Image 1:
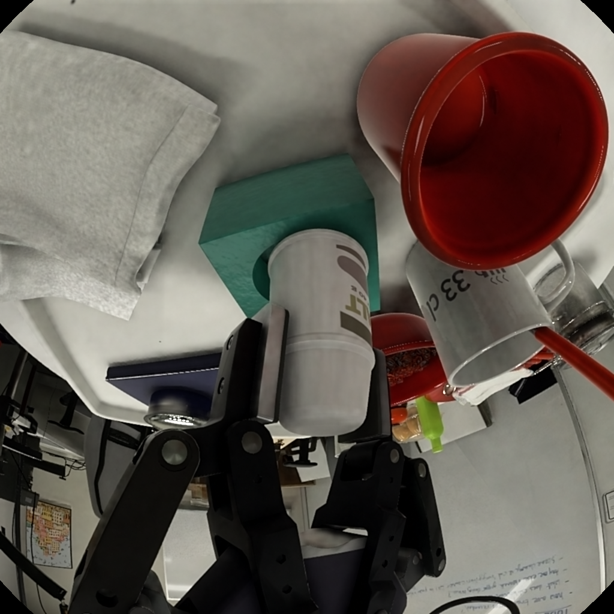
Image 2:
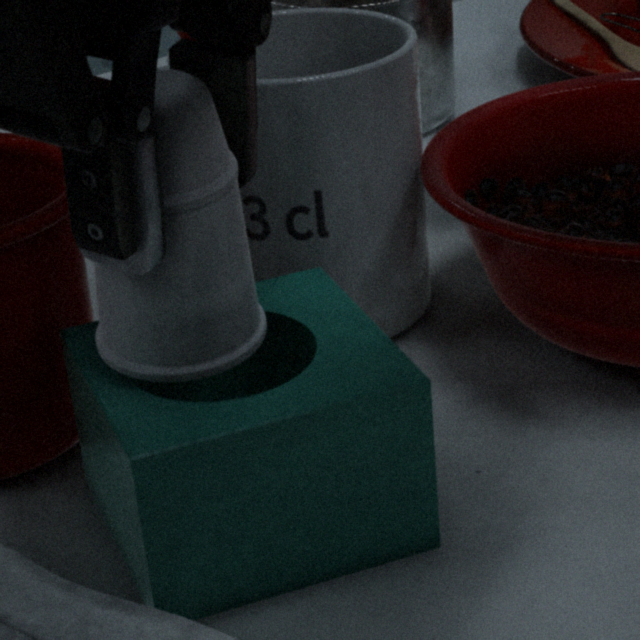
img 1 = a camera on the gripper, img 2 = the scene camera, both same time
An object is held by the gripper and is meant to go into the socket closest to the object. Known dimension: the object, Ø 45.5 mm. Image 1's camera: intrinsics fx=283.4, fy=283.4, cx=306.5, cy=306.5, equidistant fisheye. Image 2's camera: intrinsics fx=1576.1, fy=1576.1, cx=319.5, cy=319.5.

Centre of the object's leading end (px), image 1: (318, 267)
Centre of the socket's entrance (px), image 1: (304, 276)
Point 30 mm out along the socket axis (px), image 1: (311, 327)
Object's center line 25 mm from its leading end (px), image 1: (319, 312)
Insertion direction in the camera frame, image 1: [-0.10, -0.79, 0.61]
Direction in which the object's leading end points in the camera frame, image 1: [0.00, -0.80, 0.60]
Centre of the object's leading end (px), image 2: (181, 334)
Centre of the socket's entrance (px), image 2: (220, 353)
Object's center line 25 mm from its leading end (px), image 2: (171, 253)
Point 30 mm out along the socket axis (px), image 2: (207, 250)
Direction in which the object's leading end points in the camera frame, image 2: [0.06, 0.84, 0.54]
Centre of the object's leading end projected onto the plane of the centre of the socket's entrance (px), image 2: (183, 348)
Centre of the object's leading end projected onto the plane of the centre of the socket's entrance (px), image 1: (317, 261)
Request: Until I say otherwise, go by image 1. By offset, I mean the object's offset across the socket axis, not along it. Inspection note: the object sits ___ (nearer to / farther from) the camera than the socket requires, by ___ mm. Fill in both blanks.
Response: Nearer to, 9 mm
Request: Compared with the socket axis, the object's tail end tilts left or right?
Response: Left
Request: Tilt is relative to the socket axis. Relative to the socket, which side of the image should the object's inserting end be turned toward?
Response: Left
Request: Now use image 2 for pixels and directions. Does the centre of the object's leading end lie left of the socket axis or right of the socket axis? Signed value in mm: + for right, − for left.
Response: -10
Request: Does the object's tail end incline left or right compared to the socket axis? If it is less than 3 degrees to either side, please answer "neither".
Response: neither
